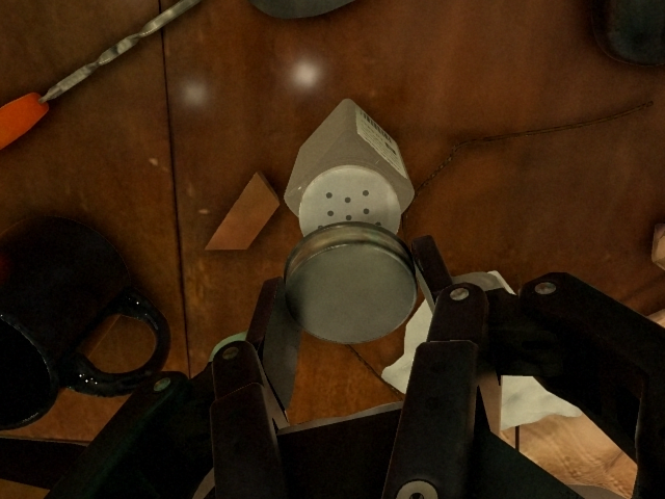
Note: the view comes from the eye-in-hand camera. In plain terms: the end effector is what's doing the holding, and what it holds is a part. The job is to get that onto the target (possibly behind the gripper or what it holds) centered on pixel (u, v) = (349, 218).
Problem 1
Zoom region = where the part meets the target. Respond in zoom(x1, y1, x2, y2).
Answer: zoom(210, 100, 490, 380)
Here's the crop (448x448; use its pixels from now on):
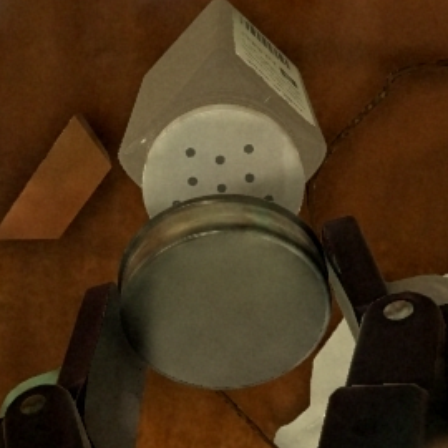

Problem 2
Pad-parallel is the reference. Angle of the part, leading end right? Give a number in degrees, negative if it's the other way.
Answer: 0

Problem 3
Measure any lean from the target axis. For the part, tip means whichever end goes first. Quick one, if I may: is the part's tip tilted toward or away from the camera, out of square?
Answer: Toward

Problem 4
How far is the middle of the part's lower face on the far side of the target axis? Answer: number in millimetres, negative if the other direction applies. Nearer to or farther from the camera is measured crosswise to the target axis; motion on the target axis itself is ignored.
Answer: 10

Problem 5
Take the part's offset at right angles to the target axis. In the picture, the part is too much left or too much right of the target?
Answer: Too much left

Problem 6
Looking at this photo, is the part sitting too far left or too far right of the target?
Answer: It's sitting too far left.

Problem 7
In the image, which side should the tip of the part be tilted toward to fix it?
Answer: Right

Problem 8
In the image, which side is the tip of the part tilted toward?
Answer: Left

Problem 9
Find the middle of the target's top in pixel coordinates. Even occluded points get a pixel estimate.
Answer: (223, 189)

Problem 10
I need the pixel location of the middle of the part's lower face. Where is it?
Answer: (223, 281)

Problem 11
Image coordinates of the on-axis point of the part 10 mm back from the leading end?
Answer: (225, 312)

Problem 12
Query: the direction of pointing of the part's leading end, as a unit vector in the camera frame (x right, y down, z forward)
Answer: [-0.03, -0.57, 0.82]

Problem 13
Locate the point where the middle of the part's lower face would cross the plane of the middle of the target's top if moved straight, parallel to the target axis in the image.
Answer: (221, 227)

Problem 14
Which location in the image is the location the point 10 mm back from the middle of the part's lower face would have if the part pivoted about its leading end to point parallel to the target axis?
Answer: (223, 306)

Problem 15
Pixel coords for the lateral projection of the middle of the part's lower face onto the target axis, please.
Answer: (225, 240)
